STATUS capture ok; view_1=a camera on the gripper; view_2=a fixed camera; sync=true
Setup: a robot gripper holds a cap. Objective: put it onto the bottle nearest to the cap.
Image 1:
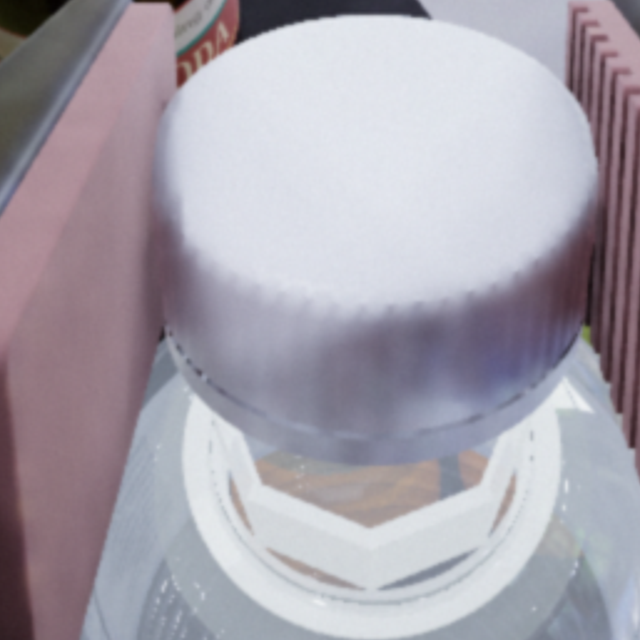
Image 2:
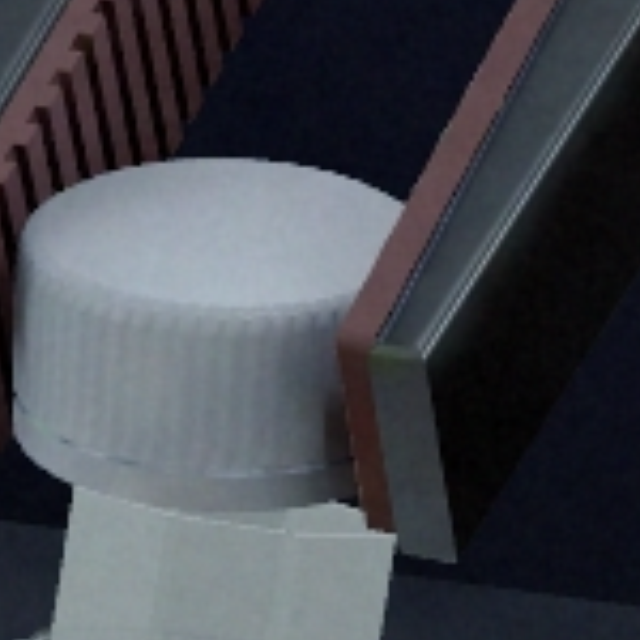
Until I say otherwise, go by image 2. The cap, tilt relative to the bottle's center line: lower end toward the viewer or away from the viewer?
Away
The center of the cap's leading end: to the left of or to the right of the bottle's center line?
Left
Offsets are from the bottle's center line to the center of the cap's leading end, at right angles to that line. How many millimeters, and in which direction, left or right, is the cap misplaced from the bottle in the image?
1.7 mm, left
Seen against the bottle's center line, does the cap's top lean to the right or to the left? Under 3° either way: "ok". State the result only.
Left
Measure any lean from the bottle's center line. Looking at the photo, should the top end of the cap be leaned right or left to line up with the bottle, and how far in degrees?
Right, 7°
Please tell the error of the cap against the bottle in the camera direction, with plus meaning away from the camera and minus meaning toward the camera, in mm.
-3.9 mm
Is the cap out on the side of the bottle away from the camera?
No
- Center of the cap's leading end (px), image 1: (373, 296)
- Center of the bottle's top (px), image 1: (371, 382)
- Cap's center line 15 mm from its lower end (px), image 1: (374, 137)
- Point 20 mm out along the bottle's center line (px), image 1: (369, 261)
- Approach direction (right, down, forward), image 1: [0.00, 0.48, 0.88]
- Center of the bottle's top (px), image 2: (235, 504)
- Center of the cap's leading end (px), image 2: (223, 425)
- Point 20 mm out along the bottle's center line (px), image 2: (277, 232)
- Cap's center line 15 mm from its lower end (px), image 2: (227, 231)
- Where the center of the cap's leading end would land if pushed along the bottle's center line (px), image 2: (210, 507)
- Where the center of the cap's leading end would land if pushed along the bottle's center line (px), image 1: (373, 331)
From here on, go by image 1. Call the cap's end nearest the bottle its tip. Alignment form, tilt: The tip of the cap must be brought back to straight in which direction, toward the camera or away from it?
The tip must be brought back 18° away from the camera.
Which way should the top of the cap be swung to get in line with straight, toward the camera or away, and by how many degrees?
Toward the camera, 18°
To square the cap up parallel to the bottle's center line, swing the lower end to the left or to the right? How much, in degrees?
0°
